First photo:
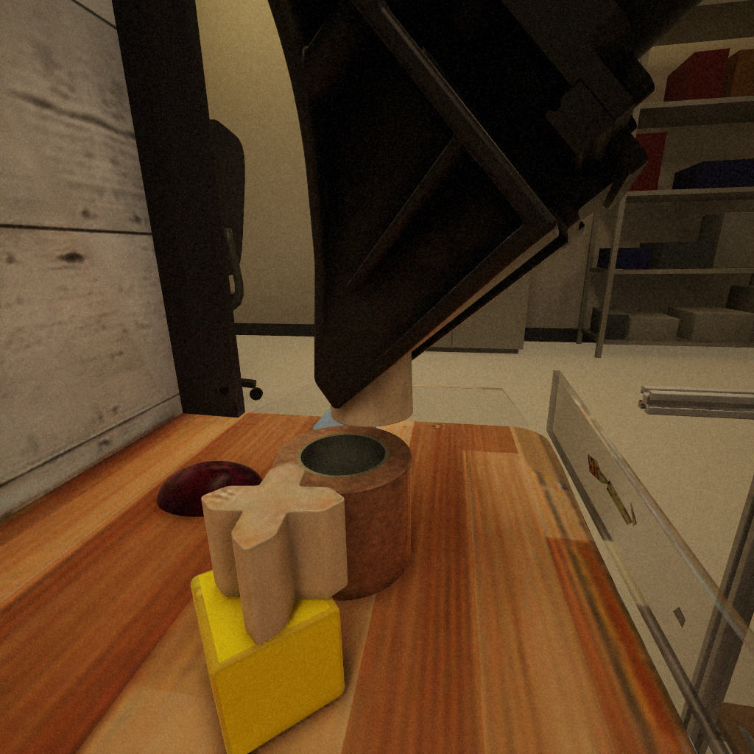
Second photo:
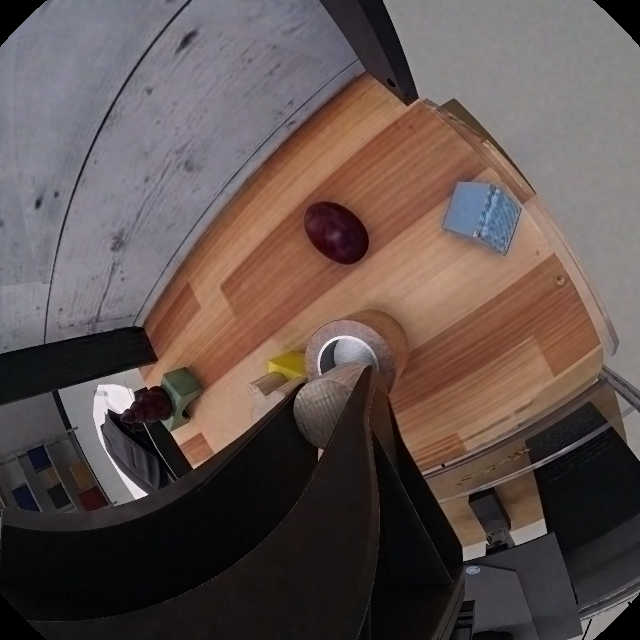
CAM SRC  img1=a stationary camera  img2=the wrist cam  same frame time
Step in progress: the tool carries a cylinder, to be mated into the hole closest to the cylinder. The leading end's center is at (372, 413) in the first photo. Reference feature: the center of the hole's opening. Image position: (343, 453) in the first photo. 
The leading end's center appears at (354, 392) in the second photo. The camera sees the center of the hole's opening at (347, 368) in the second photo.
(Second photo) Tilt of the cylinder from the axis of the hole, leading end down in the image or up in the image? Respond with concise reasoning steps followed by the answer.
Leading end at (354, 392)
30 mm back along its center line: (328, 417)
If it were straight, that would be at (325, 423)
The difference has a component of 6.2 px up in the image
At about 2.44 px/mm, that's 6.2 / 2.44 = 2.5 mm
Its rear end leans asin(2.5 / 30) = 5° that way, so its leading end points down in the image
=> Down
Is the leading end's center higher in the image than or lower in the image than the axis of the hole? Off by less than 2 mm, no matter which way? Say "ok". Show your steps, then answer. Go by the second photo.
Leading end at (354, 392), hole at (347, 368)
Gap along the axis ≈ 14.1 mm
Pushed straight in, it lands at (364, 381)
Its miss has a component of 11.0 px down in the image
Scale that way ≈ 1.92 px/mm
Offset = 11.0 / 1.92 = 5.7 mm
=> Lower
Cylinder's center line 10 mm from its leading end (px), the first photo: (370, 385)
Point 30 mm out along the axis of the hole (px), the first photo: (339, 371)
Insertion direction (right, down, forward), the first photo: [0.01, 0.95, 0.30]
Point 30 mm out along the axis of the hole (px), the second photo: (320, 390)
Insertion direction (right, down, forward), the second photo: [0.44, -0.15, 0.89]
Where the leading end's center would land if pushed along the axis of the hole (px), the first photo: (373, 450)
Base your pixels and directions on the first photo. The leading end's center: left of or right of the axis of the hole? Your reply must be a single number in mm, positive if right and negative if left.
10.6
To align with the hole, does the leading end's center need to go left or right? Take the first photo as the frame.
Left
